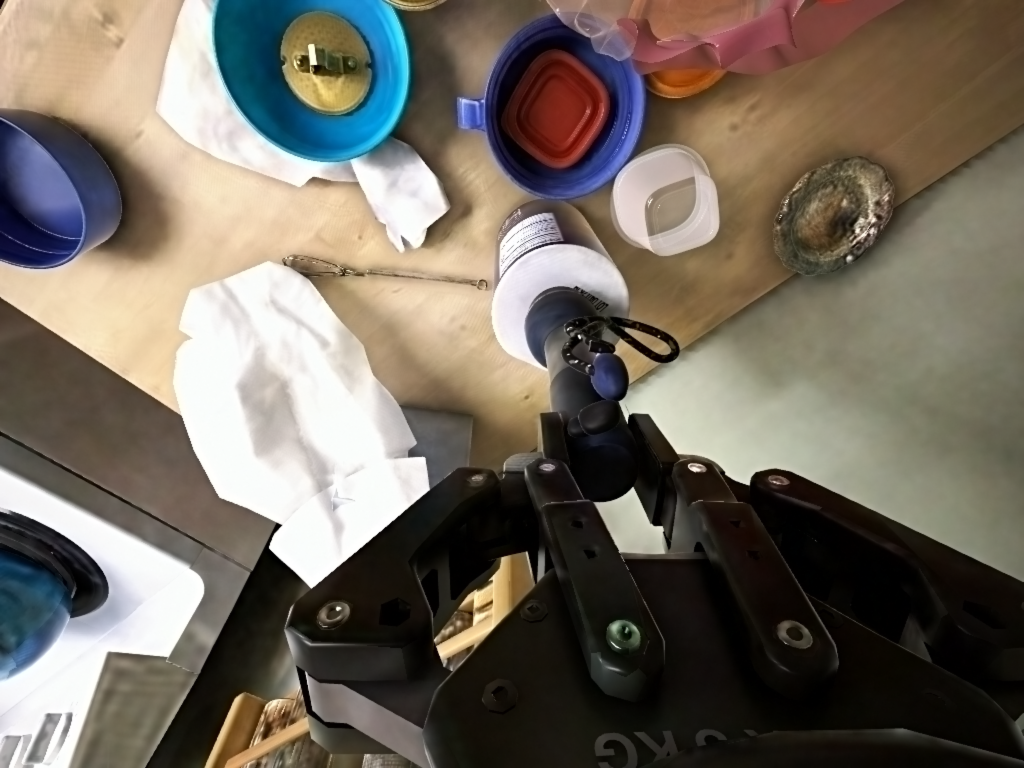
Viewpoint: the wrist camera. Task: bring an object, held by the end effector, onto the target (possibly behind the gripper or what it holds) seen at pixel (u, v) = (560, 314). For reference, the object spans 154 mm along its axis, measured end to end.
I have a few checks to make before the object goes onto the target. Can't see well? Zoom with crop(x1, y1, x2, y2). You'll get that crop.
crop(380, 120, 780, 520)
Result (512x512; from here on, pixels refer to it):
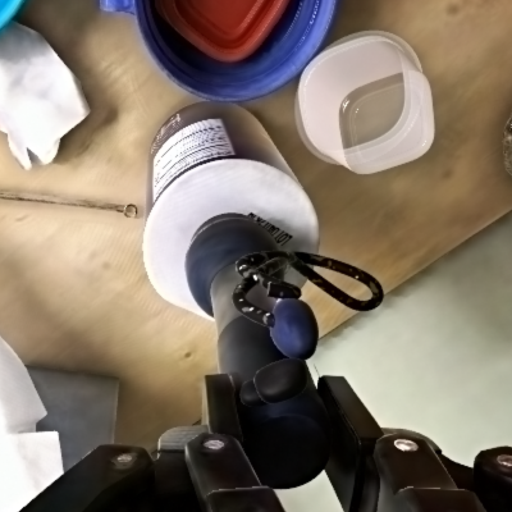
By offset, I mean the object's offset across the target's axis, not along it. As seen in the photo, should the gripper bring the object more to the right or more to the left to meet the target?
It should bring it more to the right.
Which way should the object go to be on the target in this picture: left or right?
right
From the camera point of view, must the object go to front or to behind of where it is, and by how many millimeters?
To behind, 1.0 mm
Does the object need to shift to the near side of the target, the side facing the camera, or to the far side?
far
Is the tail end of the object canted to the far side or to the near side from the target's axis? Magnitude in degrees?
near side, 5°
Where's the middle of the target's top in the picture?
(231, 248)
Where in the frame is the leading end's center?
(229, 252)
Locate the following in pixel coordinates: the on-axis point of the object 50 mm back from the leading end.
(240, 292)
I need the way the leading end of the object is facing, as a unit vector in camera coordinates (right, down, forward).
[0.00, -0.45, 0.89]
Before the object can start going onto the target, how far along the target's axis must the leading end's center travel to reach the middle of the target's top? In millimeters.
6.0 mm
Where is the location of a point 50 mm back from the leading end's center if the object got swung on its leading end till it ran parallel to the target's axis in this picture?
(243, 303)
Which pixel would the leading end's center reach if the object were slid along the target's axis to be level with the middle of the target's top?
(228, 247)
